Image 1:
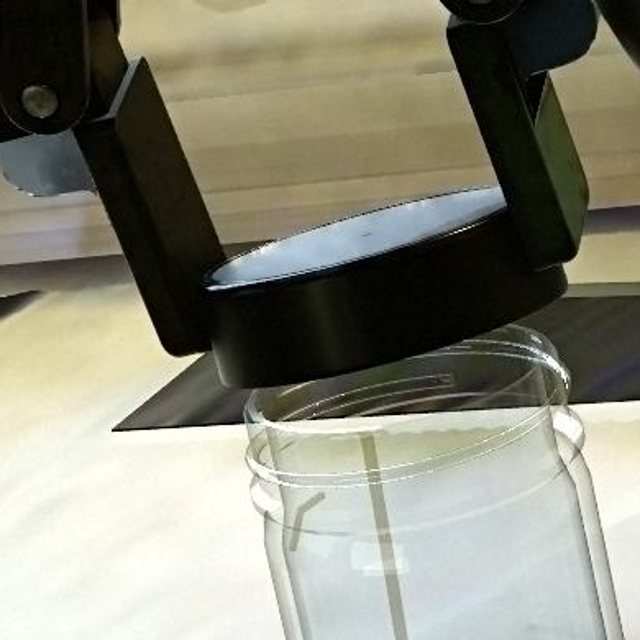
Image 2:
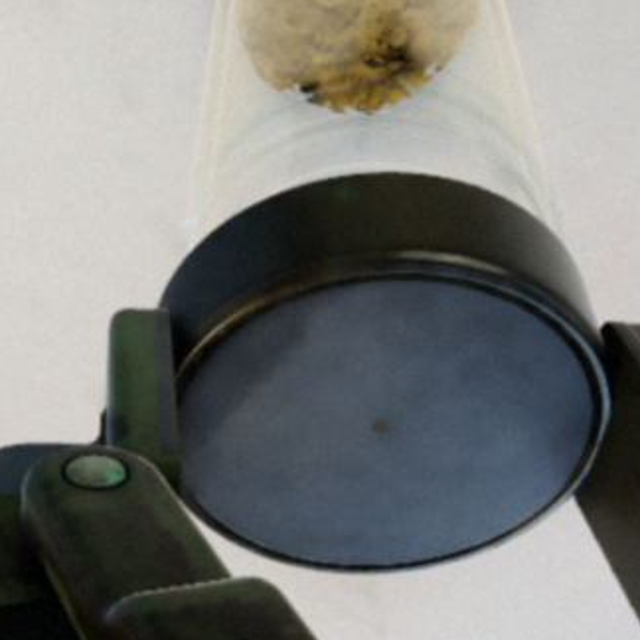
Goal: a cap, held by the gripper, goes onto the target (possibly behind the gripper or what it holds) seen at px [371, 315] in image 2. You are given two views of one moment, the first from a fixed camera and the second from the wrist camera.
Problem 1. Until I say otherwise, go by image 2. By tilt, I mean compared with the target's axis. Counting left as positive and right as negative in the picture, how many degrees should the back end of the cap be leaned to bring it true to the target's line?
5°

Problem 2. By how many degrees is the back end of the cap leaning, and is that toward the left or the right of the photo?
5°, toward the right.

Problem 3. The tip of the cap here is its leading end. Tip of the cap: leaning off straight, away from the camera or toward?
Toward

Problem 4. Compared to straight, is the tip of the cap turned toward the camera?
Yes
